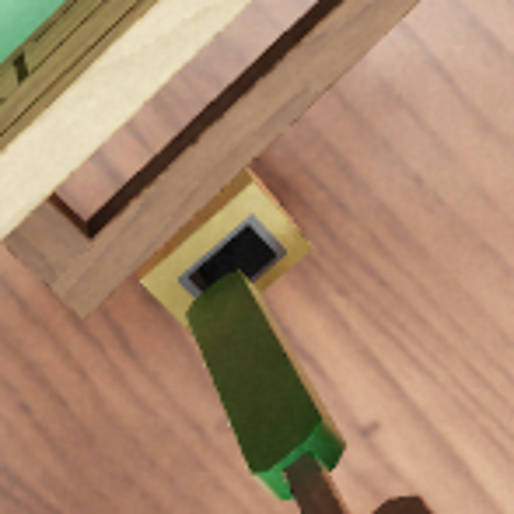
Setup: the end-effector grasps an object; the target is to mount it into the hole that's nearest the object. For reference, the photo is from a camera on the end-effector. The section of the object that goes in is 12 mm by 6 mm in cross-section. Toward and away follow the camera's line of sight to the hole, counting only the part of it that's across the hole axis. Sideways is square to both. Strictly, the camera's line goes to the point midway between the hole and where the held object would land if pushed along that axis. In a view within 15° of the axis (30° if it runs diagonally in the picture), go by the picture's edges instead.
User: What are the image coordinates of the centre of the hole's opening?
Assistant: (232, 266)
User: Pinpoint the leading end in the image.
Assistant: (219, 299)
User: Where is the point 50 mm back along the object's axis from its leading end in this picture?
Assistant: (283, 428)
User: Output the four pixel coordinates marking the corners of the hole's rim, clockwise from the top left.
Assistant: (187, 277), (248, 223), (277, 255), (216, 308)
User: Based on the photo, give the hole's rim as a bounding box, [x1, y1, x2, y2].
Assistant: [187, 223, 277, 308]
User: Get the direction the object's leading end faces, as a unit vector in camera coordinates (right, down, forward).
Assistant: [-0.16, -0.24, 0.96]
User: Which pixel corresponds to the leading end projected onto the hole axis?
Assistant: (239, 277)
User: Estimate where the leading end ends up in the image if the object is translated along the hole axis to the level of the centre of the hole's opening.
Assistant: (213, 287)
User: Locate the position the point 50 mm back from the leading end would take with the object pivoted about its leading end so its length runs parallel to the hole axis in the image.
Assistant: (289, 428)
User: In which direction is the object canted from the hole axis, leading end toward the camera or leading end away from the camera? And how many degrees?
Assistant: Away, 0.5°
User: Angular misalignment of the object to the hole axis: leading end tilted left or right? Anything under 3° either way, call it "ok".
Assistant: ok
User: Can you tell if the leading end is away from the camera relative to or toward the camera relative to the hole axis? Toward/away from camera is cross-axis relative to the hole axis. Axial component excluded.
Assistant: Away
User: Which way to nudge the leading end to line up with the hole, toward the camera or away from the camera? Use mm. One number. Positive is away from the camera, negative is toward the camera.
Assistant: -2
